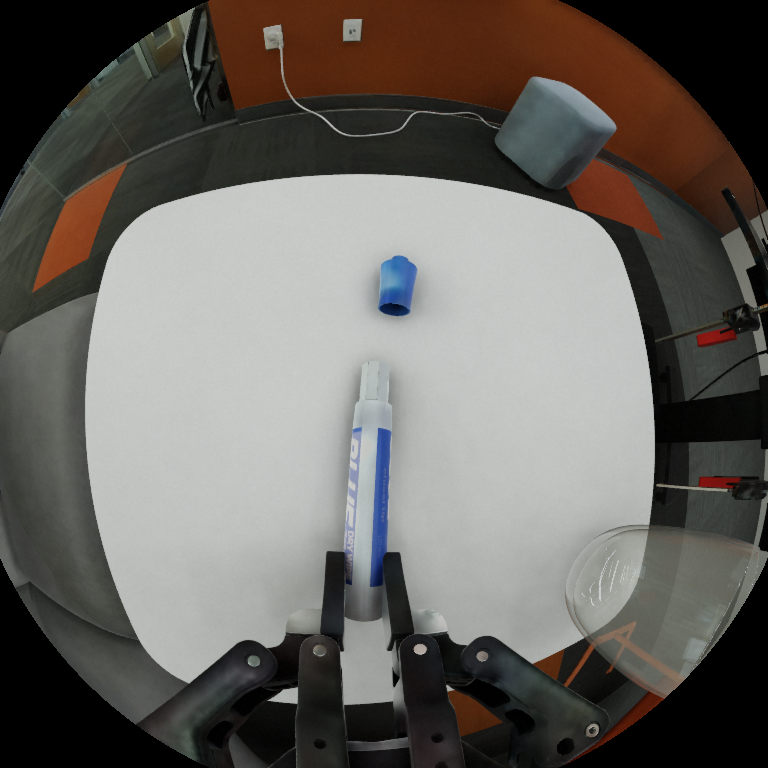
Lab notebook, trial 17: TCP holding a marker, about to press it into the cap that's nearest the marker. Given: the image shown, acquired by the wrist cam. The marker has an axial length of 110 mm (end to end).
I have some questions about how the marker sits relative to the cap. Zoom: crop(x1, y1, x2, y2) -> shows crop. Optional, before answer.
crop(260, 240, 480, 460)
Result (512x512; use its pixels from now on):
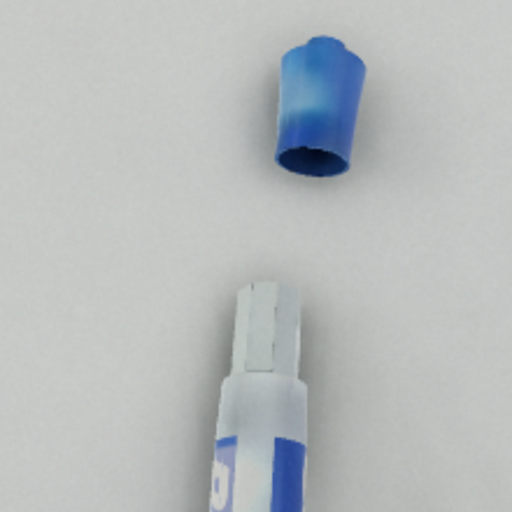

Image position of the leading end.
(270, 296)

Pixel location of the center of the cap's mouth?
(312, 162)

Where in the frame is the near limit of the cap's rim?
(314, 148)

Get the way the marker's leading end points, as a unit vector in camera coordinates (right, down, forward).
[0.05, -0.92, 0.38]

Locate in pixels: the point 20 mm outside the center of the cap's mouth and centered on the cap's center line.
(301, 254)

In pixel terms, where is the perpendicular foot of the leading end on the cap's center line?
(296, 295)

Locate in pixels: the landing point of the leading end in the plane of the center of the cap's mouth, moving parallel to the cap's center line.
(287, 165)

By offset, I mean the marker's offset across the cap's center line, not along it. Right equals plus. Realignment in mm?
5.1 mm

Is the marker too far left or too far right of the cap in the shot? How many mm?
Left, 5.1 mm

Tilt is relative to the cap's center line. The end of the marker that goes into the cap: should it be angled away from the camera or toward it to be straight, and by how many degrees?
Toward the camera, 14°

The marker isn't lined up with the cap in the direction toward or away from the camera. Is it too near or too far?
Too far

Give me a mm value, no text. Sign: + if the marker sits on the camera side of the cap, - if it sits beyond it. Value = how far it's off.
-3.3

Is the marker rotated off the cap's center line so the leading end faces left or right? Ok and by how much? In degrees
3 deg left

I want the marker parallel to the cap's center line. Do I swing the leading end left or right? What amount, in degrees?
3 deg right
